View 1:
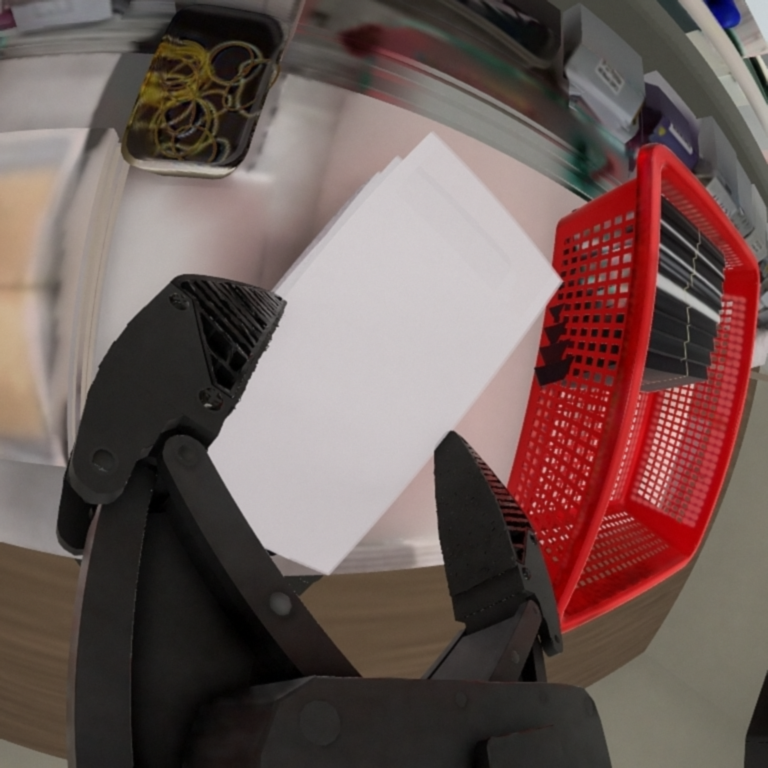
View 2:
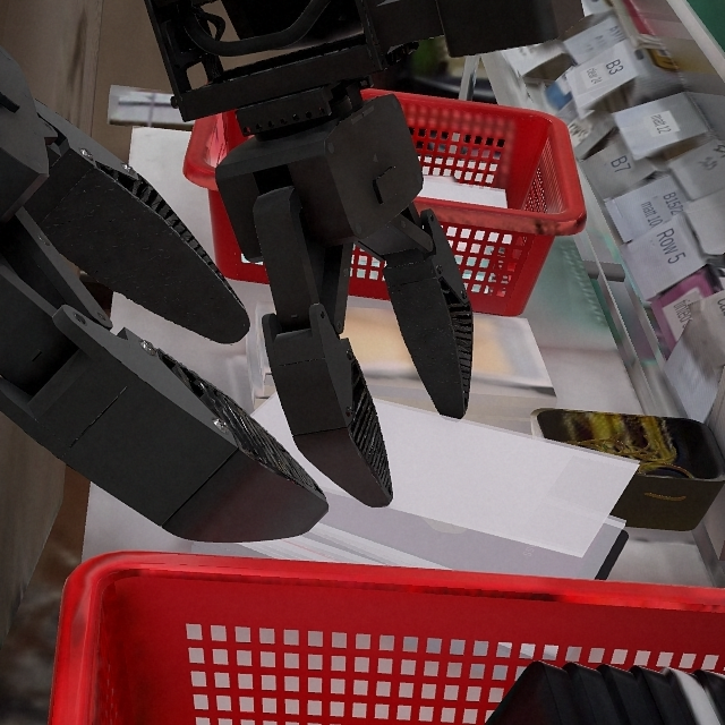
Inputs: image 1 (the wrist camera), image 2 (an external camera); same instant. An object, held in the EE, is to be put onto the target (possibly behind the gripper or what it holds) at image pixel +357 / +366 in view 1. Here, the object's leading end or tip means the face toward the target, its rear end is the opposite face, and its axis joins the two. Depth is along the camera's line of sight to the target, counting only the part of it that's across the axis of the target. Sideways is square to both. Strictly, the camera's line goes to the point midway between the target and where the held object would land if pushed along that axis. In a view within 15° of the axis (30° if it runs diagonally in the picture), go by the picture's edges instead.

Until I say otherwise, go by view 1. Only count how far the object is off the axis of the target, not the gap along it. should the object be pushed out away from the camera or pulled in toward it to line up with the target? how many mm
pushed out away from the camera, 0.9 mm
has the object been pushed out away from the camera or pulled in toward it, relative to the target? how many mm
pulled in toward the camera, 0.9 mm
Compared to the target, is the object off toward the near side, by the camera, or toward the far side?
Toward the near side, 0.9 mm.
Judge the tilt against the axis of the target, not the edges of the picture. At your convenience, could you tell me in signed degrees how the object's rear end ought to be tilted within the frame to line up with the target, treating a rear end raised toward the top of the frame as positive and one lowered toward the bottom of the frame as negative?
+6°
